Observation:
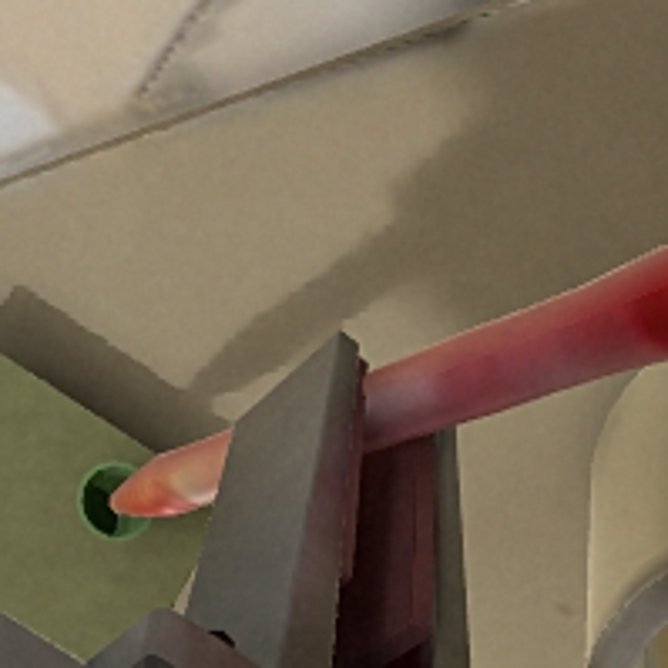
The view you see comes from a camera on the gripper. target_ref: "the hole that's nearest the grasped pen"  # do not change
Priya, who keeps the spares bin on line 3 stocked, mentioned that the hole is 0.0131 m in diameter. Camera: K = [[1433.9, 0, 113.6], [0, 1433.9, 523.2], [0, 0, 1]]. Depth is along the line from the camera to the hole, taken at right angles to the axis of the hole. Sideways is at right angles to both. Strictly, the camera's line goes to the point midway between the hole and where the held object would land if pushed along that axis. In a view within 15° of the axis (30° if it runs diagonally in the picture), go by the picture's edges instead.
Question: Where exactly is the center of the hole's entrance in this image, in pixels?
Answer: [116, 501]

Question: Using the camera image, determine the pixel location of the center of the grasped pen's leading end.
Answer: [120, 502]

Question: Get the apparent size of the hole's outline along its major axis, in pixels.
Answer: 72 px

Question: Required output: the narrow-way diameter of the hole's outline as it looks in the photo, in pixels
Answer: 67 px

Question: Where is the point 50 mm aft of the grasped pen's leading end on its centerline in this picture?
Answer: [266, 449]

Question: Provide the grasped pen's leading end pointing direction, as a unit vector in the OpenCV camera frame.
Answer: [-0.44, 0.15, 0.89]

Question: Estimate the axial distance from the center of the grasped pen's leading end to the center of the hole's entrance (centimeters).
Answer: 0.4 cm

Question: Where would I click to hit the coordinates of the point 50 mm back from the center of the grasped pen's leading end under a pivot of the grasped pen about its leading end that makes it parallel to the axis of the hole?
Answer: [221, 453]

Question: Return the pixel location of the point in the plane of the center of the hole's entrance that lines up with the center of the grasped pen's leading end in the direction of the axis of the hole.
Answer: [113, 506]

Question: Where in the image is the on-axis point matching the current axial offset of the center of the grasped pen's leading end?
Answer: [123, 497]

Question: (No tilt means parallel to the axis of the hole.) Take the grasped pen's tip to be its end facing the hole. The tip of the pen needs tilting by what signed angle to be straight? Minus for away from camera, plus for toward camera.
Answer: -8°

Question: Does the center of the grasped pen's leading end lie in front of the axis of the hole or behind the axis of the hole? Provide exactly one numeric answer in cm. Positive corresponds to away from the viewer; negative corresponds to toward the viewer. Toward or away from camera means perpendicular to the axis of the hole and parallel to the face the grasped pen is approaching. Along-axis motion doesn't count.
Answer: -0.1

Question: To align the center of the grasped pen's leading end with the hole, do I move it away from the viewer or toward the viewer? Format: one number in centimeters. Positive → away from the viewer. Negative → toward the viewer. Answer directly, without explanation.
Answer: 0.1
